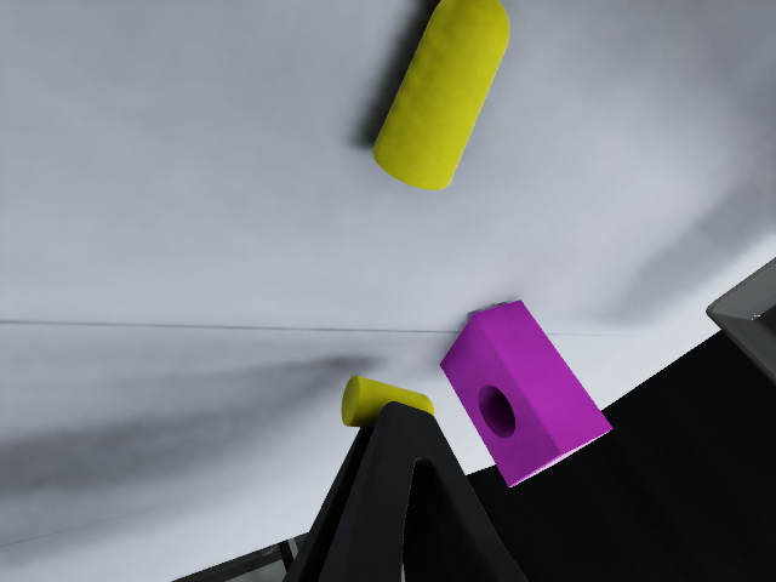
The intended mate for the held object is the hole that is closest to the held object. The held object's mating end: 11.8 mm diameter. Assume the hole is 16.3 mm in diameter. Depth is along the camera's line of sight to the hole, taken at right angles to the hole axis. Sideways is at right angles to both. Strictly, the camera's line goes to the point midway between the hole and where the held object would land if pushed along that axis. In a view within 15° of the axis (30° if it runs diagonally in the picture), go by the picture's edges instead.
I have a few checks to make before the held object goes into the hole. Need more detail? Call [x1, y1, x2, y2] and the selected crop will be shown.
[300, 310, 550, 560]
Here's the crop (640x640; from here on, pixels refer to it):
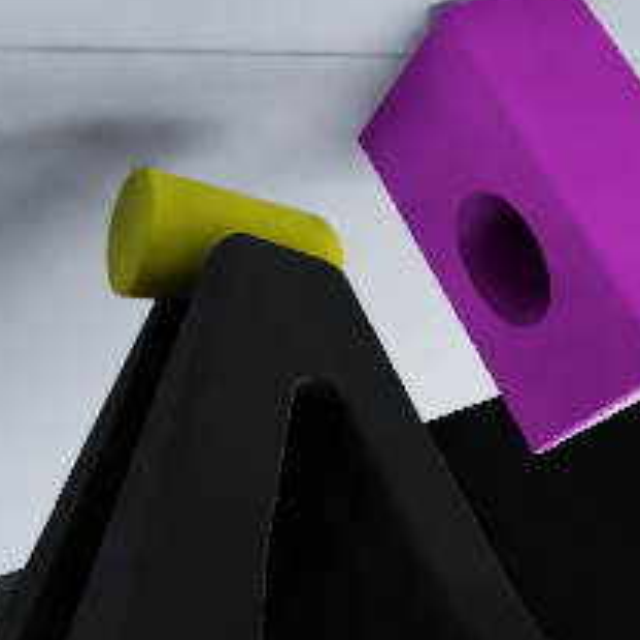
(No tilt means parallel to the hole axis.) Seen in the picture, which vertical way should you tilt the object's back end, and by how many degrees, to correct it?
Down, 26.4°
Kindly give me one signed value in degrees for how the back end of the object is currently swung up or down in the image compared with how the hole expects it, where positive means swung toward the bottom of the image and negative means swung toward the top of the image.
-26.4°
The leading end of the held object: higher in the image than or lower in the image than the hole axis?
higher
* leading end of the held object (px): (337, 267)
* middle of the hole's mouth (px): (500, 259)
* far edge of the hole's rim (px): (466, 272)
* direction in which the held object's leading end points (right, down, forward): [0.90, 0.25, 0.36]
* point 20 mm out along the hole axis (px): (359, 319)
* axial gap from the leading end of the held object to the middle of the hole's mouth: 21.2 mm
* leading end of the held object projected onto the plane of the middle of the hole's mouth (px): (488, 207)
